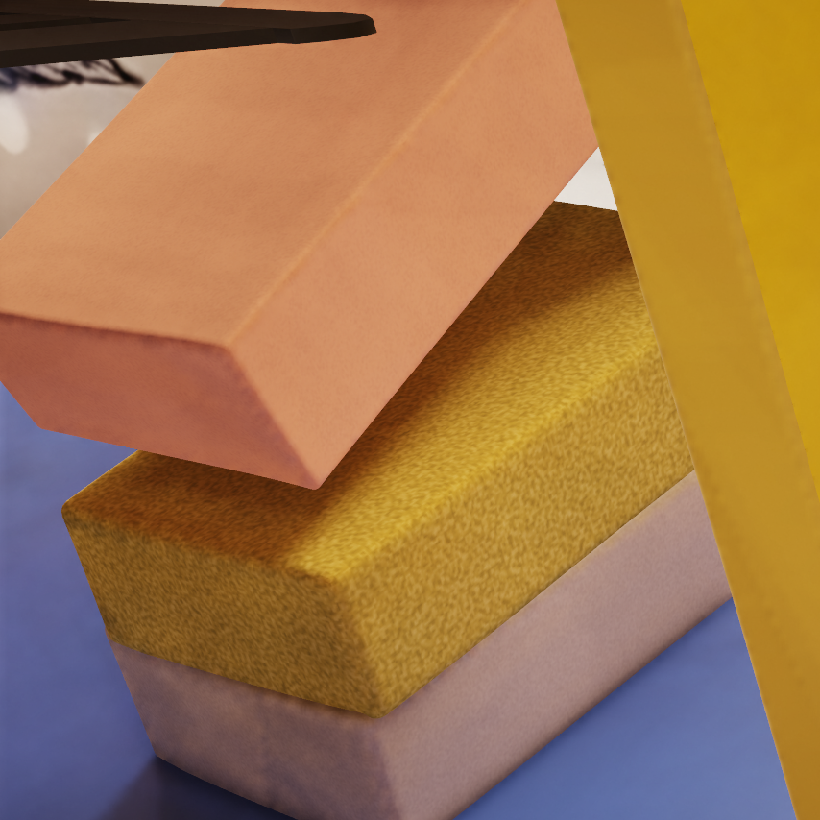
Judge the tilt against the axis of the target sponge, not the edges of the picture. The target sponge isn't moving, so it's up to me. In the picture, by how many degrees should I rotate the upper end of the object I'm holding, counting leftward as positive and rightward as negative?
-11.8°
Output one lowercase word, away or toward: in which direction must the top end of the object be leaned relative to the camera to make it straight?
away
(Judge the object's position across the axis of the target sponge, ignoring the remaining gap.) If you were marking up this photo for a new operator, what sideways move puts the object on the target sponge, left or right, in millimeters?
Right, 4.4 mm
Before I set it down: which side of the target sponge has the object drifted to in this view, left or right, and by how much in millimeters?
Left, 4.4 millimeters
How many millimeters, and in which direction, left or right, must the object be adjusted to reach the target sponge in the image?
4.4 mm, right
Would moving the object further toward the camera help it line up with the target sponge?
Yes
